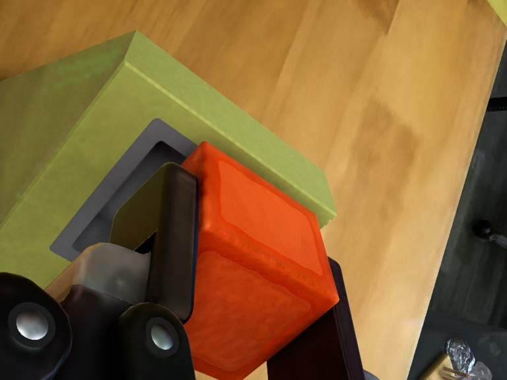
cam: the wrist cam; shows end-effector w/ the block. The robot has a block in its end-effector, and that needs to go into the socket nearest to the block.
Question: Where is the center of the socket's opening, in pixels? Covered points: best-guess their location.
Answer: (177, 235)
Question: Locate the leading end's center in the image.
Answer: (215, 225)
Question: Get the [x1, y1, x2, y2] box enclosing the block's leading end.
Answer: [109, 138, 319, 294]
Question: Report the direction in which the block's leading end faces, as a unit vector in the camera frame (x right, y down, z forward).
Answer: [-0.11, -0.63, 0.77]
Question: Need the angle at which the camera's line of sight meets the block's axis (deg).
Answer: 43°
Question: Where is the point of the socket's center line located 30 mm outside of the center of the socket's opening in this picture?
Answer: (168, 316)
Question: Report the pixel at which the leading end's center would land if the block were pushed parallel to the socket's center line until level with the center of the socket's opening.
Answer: (215, 208)
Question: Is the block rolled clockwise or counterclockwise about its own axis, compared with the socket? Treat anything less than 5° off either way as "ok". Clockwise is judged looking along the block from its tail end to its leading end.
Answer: ok
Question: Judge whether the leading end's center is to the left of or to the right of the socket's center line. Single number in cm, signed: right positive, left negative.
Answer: +0.96
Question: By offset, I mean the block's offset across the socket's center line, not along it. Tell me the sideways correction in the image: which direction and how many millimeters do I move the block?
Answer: Left, 9.6 mm
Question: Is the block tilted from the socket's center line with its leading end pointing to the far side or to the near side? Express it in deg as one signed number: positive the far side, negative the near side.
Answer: -6
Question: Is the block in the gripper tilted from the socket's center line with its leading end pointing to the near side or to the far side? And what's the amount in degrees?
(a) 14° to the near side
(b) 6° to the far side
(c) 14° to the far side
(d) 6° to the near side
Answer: d
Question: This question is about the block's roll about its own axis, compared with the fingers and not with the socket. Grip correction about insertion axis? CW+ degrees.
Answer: +2°
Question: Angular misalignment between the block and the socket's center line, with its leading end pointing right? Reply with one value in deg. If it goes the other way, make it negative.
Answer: -4
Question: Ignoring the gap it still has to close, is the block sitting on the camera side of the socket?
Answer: Yes
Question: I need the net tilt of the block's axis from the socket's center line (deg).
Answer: 7°
